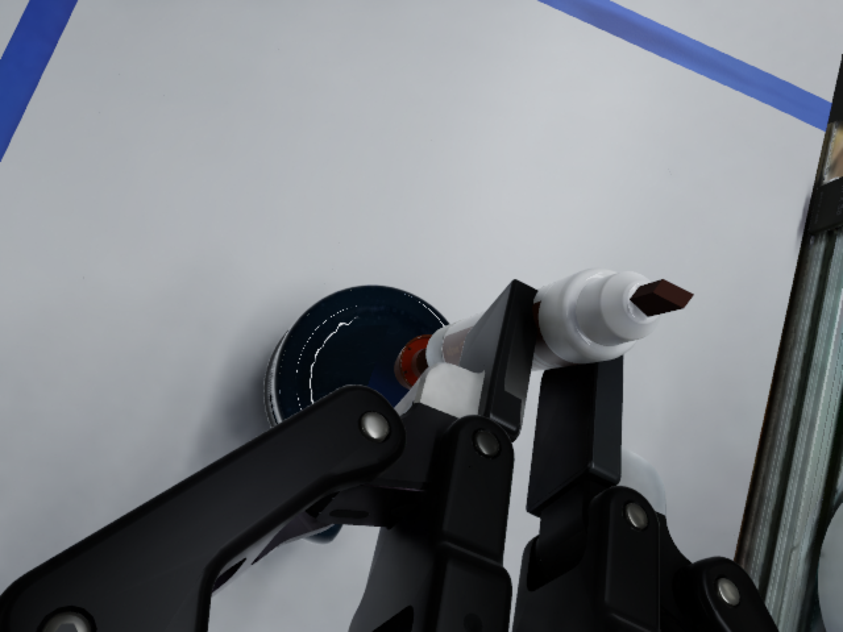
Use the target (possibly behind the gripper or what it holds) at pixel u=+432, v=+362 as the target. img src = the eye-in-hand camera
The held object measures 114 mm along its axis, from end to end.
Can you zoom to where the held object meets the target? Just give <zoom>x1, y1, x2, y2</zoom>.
<zoom>360, 280, 500, 420</zoom>
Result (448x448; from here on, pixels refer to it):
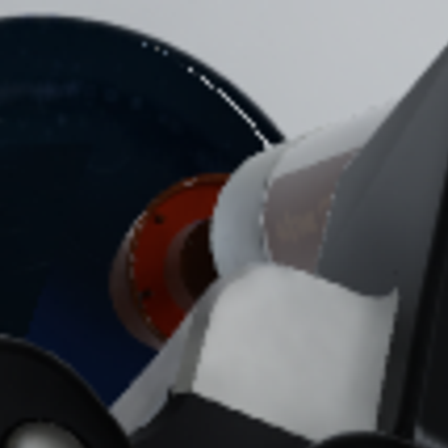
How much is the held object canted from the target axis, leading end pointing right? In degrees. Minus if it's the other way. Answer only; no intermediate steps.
-3
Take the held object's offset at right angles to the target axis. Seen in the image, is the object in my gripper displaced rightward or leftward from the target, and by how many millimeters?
Rightward, 4.4 mm
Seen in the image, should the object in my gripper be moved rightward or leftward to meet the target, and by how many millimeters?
Leftward, 4.4 mm
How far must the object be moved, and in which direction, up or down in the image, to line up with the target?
1.6 mm down
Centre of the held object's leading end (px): (300, 237)
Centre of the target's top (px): (231, 263)
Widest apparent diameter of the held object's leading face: 189 px
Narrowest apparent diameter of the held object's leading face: 177 px
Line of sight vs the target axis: 13 degrees
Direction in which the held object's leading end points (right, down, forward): [-0.26, 0.13, 0.96]
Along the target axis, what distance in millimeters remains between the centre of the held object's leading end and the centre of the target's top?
Unclear when looking along the axis: roughly 0 to 15 mm. A look from the side would settle it.
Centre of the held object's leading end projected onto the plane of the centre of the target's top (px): (274, 247)
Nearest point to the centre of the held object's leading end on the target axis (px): (255, 254)
